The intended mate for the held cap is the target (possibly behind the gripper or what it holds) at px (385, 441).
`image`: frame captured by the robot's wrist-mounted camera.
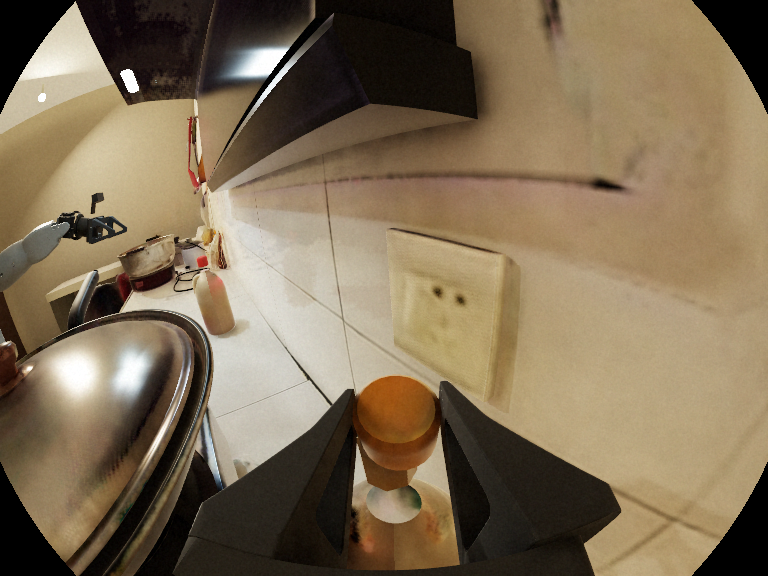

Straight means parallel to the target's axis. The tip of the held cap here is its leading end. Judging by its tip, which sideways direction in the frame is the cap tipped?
Left

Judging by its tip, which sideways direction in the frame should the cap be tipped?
Right

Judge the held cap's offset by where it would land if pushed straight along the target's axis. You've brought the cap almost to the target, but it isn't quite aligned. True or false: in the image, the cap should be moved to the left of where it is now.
True

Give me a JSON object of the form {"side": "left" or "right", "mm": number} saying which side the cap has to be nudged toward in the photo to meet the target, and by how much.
{"side": "left", "mm": 6.2}

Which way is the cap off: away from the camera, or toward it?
toward

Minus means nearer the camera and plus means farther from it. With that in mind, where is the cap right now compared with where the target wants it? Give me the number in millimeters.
-3.1 mm

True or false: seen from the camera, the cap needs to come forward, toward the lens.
False

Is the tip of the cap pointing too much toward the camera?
No
